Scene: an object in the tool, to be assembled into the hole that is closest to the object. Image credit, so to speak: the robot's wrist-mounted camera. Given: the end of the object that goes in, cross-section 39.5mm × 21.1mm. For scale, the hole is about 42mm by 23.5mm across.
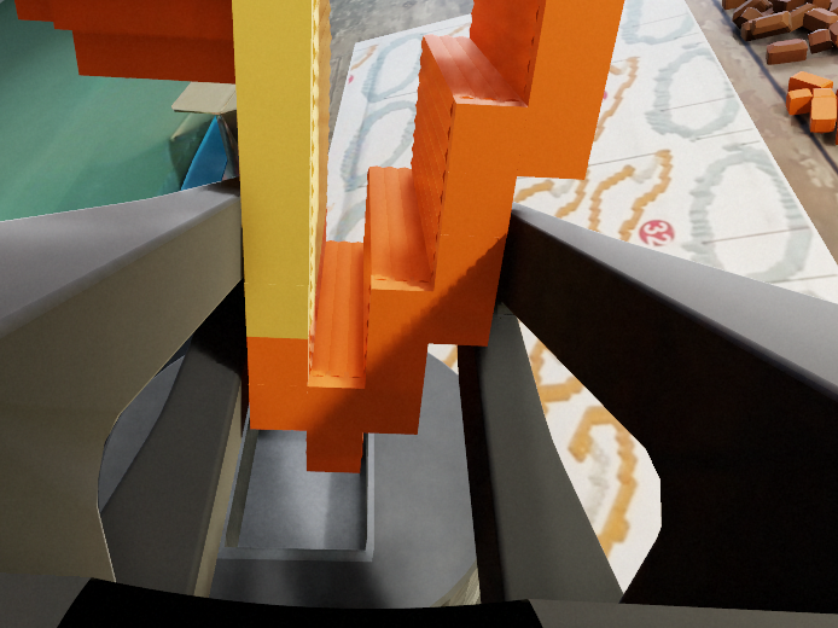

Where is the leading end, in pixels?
[338, 379]
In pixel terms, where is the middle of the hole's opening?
[306, 446]
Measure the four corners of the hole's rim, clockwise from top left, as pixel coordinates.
[259, 367], [369, 370], [367, 550], [223, 547]
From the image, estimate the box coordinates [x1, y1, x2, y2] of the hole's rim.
[223, 367, 369, 550]
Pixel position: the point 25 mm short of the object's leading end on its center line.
[344, 232]
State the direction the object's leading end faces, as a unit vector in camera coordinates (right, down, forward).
[-0.06, 0.87, 0.49]
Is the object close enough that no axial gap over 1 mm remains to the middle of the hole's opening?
No
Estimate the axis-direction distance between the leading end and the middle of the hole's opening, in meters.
0.027 m
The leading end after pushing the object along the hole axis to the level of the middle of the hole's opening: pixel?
[336, 486]
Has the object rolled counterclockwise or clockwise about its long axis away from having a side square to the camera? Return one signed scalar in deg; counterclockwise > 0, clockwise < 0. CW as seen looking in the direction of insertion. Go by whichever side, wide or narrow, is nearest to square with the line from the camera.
-1
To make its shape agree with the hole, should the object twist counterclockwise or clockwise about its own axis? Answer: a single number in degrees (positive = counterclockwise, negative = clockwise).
0
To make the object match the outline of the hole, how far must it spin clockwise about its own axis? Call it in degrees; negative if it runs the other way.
0
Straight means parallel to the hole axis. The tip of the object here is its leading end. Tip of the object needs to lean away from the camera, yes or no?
Yes
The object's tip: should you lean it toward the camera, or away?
away
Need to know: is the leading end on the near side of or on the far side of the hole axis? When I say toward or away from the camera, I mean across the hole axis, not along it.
Near side
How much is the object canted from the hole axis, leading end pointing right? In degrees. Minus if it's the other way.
-1
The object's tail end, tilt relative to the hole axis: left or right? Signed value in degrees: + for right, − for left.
+1
